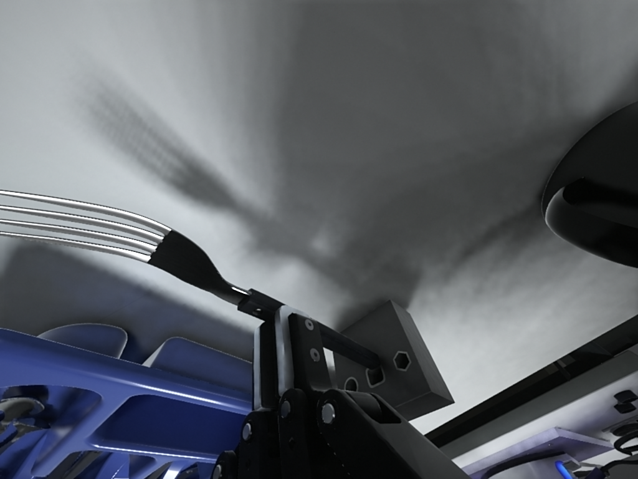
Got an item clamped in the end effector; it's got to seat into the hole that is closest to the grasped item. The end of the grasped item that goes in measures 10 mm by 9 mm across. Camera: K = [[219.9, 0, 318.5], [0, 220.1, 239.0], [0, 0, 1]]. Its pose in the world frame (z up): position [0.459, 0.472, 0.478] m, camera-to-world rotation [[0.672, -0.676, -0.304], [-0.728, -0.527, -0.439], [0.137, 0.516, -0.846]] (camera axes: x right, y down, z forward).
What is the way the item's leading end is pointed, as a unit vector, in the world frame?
[-0.03, -1.00, -0.02]
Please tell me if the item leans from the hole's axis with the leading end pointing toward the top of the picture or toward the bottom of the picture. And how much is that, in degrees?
0°
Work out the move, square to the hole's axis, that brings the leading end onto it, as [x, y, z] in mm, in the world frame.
[-3.7, 0.1, 6.8]
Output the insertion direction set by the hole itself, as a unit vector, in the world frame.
[-0.02, -1.00, 0.00]
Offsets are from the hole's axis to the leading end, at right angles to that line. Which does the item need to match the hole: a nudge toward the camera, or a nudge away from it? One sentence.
It needs a nudge toward the camera.
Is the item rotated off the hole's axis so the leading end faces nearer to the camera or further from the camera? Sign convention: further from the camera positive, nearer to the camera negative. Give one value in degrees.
1
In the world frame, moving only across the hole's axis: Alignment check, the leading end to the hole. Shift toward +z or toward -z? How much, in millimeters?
7 mm +z
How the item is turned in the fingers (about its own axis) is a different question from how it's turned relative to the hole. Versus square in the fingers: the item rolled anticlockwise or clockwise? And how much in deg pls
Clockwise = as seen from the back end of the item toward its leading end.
3° clockwise
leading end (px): (374, 362)
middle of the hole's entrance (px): (375, 374)
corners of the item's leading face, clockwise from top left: (367, 359), (378, 353), (382, 365), (371, 371)
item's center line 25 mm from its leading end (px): (352, 351)
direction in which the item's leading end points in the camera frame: [0.71, 0.54, 0.46]
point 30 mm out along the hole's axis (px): (346, 362)
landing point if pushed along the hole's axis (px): (375, 362)
